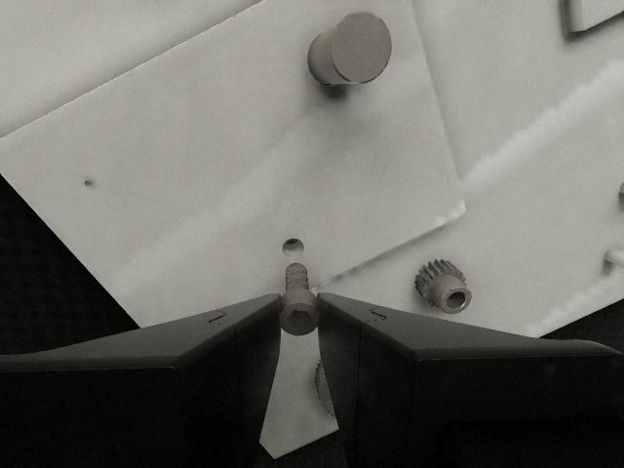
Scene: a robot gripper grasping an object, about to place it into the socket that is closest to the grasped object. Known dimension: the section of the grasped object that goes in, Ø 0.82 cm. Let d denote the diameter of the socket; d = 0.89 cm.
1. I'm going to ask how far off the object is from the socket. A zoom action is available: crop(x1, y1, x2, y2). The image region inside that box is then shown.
crop(220, 210, 340, 330)
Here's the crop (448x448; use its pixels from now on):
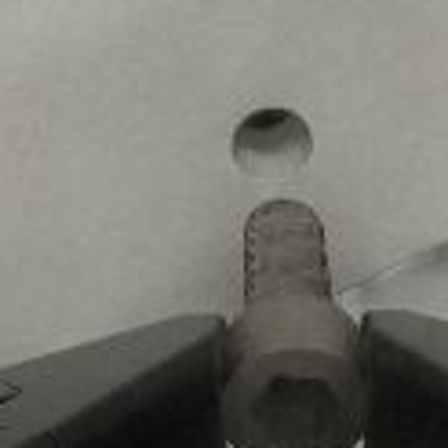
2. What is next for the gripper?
Tilt the object's back end 4° to the right, pivoting on its leading end. Shift the object 1 mm to the right and 2 mm toward the viewer. Then slide it straight in.
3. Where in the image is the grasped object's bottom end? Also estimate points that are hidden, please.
(283,233)
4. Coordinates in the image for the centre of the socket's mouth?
(272,145)
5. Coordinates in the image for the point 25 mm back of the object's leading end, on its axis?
(294,385)
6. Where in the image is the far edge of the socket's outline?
(280,180)
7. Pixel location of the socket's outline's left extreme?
(233,154)
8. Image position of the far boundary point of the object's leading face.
(291,267)
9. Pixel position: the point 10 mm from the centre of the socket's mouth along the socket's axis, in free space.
(282,186)
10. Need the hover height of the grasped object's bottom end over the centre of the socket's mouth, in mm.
17 mm
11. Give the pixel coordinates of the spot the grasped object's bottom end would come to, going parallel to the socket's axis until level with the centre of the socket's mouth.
(267,160)
